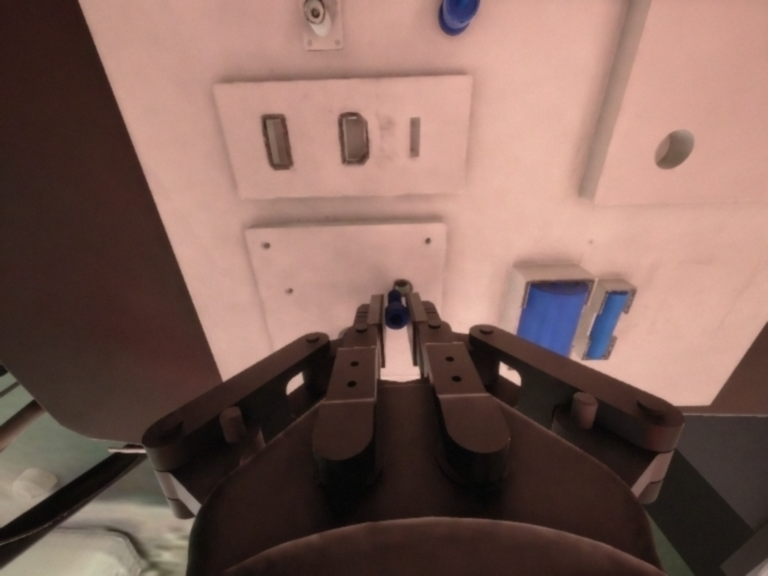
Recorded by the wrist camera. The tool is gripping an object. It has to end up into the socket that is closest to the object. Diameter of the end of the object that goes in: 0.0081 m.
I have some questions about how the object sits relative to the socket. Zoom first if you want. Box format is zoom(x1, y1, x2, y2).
zoom(340, 250, 440, 350)
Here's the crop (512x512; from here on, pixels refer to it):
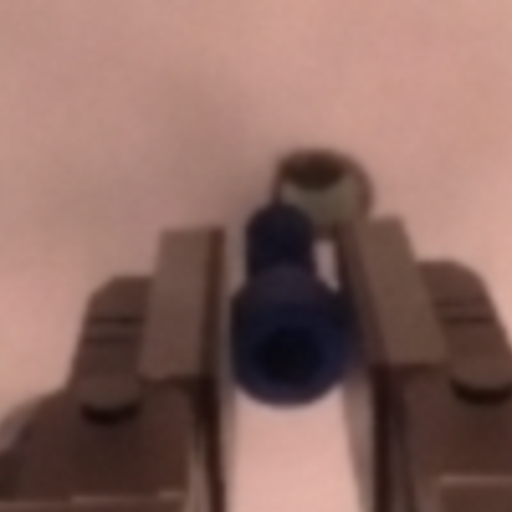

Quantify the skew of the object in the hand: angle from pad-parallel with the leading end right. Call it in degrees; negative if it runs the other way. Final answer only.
0

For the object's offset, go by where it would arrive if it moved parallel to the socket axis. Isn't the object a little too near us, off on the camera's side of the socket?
No

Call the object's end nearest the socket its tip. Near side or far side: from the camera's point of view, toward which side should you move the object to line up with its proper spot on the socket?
Near side

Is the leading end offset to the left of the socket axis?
Yes

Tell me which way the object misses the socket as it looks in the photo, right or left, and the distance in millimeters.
Left, 5 millimeters

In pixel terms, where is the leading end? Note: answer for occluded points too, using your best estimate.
(278, 231)

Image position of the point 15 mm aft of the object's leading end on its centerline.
(283, 294)

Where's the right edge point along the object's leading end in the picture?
(313, 228)

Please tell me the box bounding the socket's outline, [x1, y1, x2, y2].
[282, 162, 356, 229]

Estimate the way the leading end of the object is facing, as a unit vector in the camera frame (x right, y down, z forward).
[0.00, -0.44, 0.90]

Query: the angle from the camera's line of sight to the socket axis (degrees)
28

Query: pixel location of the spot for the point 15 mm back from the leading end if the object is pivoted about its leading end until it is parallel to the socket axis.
(283, 297)

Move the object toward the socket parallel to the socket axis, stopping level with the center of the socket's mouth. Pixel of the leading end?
(278, 226)
